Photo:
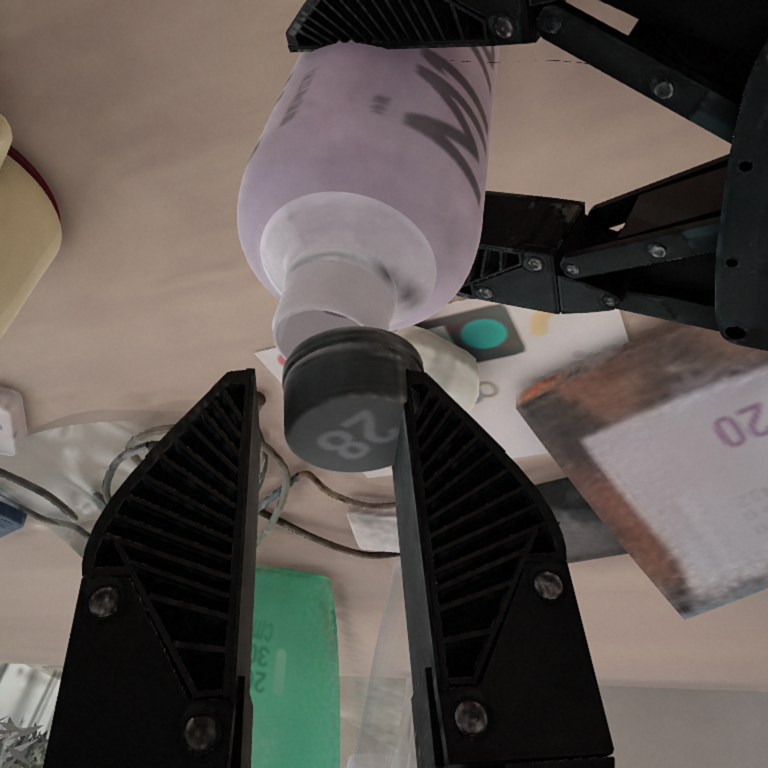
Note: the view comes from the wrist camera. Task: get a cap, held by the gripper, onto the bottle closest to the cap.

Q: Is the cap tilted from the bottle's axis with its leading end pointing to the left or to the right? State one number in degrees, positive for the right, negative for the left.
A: -13

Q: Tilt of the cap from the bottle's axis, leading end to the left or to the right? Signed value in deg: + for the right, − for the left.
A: -13

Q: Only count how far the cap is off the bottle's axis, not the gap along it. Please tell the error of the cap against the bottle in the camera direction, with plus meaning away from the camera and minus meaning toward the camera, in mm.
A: +2 mm

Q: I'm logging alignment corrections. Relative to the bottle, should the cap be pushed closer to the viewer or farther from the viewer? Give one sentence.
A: It should be pushed closer to the viewer.

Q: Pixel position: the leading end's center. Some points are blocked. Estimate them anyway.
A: x=353, y=372

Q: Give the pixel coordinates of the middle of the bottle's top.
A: x=326, y=345

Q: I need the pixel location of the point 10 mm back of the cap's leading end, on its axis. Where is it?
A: x=355, y=409

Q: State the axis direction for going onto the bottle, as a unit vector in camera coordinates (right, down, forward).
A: [0.15, -0.77, 0.62]

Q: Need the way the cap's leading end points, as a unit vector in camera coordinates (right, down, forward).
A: [-0.08, -0.79, 0.61]

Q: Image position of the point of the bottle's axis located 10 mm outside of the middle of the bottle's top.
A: x=317, y=380

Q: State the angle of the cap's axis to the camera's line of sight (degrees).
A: 51

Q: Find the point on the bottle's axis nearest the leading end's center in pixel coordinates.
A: x=322, y=358

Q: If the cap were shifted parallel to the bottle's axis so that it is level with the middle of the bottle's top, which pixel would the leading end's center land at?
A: x=356, y=359
